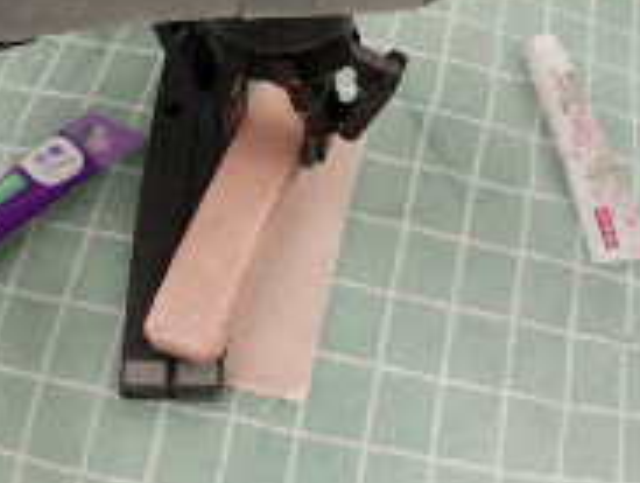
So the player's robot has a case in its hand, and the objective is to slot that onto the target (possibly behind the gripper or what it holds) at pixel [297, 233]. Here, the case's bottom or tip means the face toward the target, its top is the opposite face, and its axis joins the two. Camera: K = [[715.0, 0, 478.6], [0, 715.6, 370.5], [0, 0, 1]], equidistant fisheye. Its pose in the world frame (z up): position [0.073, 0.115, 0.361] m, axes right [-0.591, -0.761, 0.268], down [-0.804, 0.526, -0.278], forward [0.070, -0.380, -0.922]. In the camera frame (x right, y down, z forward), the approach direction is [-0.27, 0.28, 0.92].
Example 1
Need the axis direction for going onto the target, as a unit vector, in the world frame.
[0.00, 0.00, -1.00]
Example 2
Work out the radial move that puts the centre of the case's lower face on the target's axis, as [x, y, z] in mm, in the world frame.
[-25.4, -22.6, 0.0]
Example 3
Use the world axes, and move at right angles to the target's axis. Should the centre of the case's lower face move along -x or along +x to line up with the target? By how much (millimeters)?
Hard to tell from this view: probably between 27.0 mm -x and 17.0 mm -x. I'd look again from closer, or from another side.
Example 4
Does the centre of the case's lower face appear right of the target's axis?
No
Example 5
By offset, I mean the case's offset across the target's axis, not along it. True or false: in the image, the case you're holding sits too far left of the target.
True
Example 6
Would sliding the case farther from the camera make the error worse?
Yes
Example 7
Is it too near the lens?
No
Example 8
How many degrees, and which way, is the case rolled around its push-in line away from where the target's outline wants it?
8.9° clockwise.
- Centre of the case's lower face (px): (244, 206)
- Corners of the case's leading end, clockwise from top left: (274, 75), (338, 95), (215, 369), (141, 342)
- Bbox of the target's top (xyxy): [217, 96, 369, 404]
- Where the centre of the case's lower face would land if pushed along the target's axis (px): (245, 220)
